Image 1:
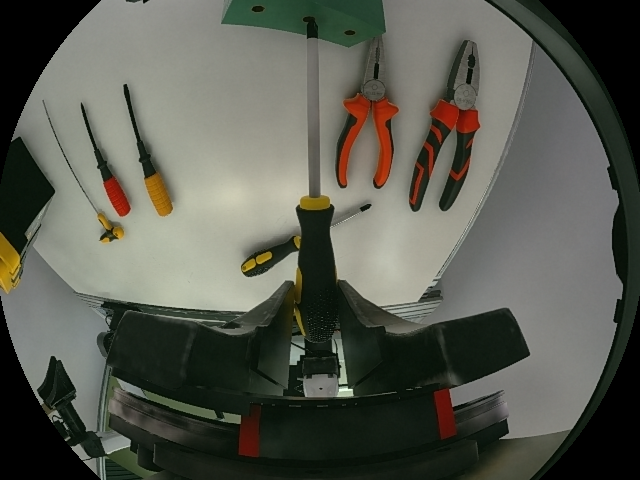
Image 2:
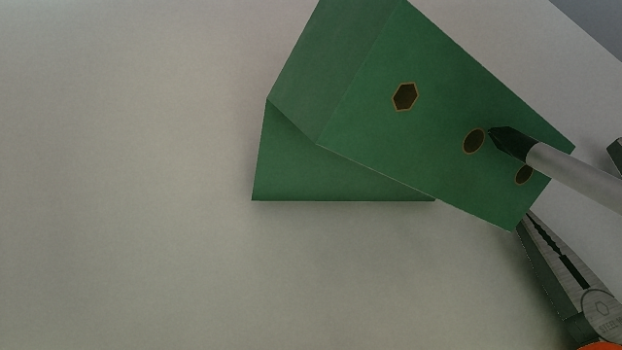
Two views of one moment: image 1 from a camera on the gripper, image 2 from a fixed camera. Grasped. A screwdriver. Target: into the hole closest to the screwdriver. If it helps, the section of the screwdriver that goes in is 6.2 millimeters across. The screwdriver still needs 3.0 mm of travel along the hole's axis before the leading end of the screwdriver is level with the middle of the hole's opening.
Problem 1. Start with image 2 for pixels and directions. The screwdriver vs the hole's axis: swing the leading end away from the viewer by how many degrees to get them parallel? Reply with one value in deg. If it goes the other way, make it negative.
0
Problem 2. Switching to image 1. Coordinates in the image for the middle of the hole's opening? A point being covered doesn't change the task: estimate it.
(308, 19)
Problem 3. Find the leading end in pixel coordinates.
(312, 19)
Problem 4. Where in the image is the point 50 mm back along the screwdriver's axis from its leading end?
(313, 98)
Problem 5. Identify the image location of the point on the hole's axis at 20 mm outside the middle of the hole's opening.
(309, 46)
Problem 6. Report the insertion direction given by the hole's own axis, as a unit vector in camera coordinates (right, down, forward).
[-0.02, -0.92, -0.39]
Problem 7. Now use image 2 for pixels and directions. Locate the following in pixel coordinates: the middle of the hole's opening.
(473, 141)
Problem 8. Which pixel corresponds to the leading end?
(490, 131)
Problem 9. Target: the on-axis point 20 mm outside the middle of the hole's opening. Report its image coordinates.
(534, 174)
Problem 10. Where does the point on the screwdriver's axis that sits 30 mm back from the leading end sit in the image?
(597, 185)
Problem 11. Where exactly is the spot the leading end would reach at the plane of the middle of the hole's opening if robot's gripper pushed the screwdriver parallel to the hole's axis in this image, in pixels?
(481, 126)
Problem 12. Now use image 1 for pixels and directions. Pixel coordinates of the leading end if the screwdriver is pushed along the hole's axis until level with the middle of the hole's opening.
(312, 15)
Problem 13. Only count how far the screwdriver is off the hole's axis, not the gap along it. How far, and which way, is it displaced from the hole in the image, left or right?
1.8 mm right
